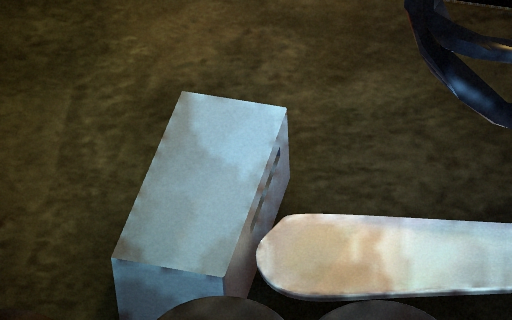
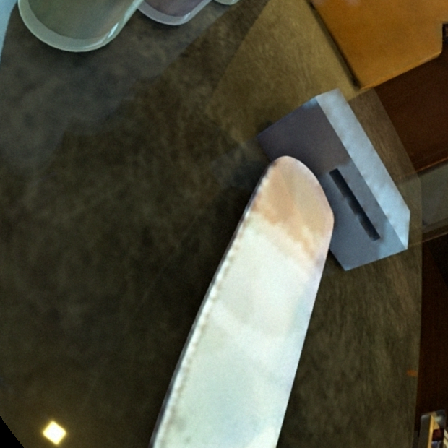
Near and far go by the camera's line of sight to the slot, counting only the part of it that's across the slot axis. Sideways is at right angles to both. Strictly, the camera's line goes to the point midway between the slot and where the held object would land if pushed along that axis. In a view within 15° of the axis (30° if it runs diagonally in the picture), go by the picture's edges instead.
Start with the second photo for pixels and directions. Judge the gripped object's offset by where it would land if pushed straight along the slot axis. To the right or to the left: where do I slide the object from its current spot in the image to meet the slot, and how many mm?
To the right, 24 mm
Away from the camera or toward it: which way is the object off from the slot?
toward
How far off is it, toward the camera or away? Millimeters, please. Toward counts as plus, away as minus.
+2 mm
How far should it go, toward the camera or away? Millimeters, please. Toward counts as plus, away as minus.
-2 mm
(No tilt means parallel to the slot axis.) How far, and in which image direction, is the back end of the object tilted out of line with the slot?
9° to the right
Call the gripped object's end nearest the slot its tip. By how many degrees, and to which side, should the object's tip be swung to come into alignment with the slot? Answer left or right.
9 degrees, right
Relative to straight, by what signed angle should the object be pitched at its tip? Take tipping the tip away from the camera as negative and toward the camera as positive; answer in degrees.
-2°
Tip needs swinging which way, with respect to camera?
Away from the camera.
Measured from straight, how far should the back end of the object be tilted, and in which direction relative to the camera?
2°, toward the camera
